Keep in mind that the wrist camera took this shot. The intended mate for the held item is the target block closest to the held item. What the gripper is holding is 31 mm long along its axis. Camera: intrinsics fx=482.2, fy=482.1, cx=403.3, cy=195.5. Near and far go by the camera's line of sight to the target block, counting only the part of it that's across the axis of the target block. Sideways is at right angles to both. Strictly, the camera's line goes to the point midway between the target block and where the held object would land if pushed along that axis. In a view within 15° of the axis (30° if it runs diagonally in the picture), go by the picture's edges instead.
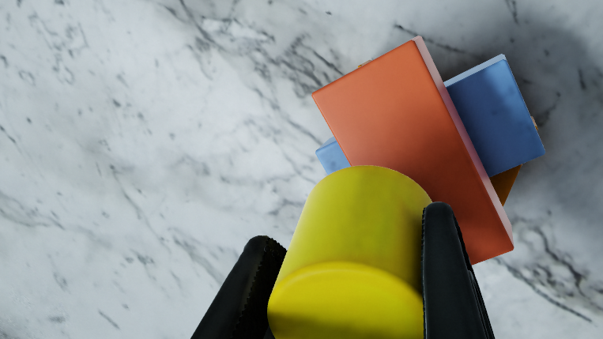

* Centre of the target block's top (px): (415,174)
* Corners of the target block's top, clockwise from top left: (308,93), (413,37), (516,250), (417,286)
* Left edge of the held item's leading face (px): (306,199)
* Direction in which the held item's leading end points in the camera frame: [0.05, -0.57, 0.82]
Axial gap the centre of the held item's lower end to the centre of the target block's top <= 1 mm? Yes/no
No
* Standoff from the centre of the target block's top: 19.3 mm
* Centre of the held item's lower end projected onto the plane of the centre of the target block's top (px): (386,188)
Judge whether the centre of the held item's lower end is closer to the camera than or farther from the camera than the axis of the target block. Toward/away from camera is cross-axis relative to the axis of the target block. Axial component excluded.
Farther
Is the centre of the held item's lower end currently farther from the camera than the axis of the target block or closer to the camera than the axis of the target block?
Farther
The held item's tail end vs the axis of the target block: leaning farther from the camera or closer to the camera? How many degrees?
Farther, 9.7°
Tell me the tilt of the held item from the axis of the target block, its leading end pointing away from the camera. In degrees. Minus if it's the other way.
-9.7
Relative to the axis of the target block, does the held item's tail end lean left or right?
Right
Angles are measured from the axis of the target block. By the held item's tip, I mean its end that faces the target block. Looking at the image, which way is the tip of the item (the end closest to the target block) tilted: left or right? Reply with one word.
left
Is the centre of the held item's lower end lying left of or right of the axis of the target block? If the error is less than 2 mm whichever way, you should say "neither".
Left
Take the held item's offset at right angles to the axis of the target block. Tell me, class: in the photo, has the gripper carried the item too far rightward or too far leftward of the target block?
It has carried it too far leftward.
